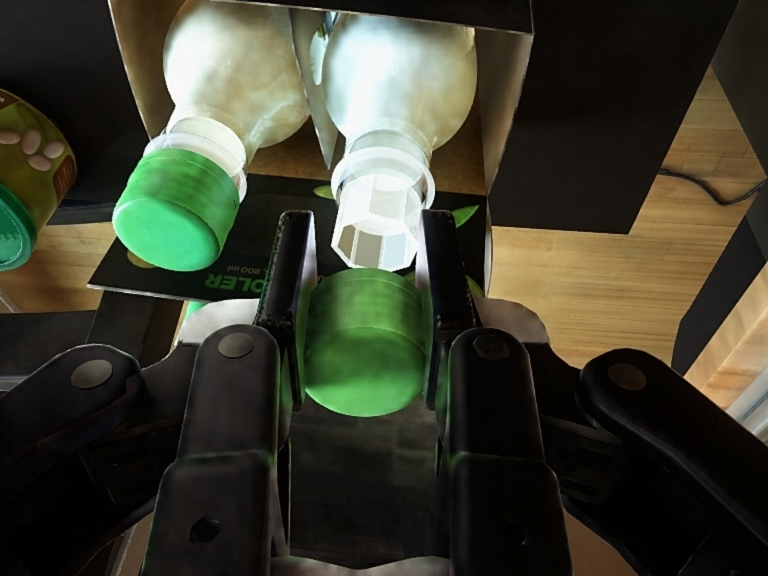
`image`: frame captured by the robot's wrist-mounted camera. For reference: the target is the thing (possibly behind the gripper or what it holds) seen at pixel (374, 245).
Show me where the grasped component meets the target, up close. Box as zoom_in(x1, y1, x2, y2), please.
zoom_in(240, 150, 520, 430)
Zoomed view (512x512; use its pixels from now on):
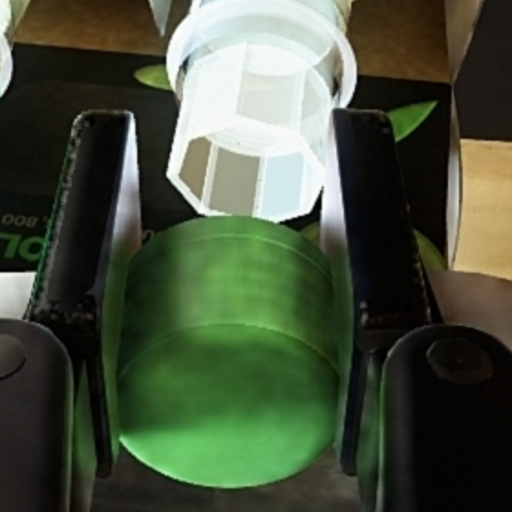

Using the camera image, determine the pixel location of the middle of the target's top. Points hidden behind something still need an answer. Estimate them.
(246, 175)

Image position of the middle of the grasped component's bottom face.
(230, 303)

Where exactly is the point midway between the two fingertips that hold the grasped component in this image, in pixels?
(232, 179)

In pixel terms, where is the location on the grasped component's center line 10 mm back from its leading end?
(229, 365)

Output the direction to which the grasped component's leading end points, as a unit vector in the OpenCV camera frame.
[-0.01, -0.63, 0.77]

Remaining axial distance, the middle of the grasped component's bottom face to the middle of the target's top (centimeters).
2.0 cm

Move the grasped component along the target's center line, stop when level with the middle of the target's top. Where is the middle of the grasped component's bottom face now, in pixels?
(248, 177)

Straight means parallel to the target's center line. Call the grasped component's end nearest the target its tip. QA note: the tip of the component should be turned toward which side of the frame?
Right

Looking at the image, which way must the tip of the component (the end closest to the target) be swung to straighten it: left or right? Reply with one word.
right

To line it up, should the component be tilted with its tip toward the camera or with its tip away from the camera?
Tilt it 13° with its tip toward the camera.

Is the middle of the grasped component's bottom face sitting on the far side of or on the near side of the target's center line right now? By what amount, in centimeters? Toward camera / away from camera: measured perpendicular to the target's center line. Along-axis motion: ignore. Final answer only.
0.0 cm
